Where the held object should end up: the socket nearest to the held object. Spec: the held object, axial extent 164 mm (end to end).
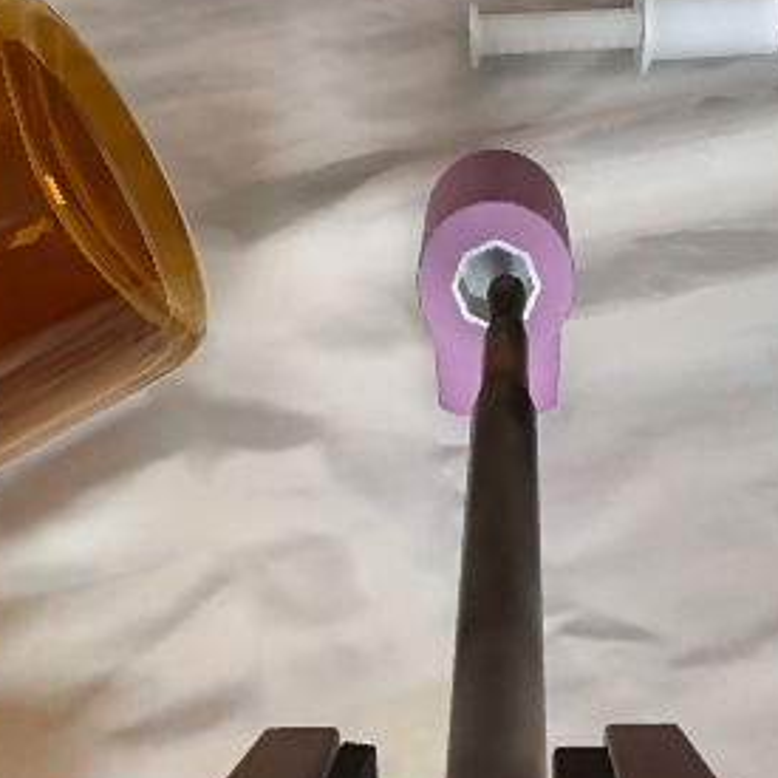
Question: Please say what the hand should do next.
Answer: It's lined up and straight, so slide it straight in.
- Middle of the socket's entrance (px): (496, 286)
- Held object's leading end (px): (506, 292)
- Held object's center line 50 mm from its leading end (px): (503, 419)
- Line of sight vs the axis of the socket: 20°
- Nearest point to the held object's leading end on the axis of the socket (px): (496, 292)
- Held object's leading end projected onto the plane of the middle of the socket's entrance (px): (506, 286)
